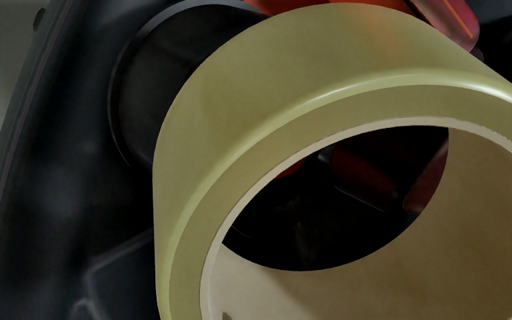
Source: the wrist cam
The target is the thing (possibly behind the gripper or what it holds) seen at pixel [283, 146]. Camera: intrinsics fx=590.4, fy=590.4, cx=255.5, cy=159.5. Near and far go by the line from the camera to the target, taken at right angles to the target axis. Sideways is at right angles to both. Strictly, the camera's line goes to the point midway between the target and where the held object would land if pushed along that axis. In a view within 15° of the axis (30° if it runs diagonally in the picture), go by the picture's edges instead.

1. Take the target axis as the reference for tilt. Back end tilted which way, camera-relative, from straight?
Toward the camera.
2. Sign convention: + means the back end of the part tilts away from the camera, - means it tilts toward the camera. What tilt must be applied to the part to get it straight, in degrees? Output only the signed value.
+11
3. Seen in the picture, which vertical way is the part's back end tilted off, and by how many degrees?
Down, 19°
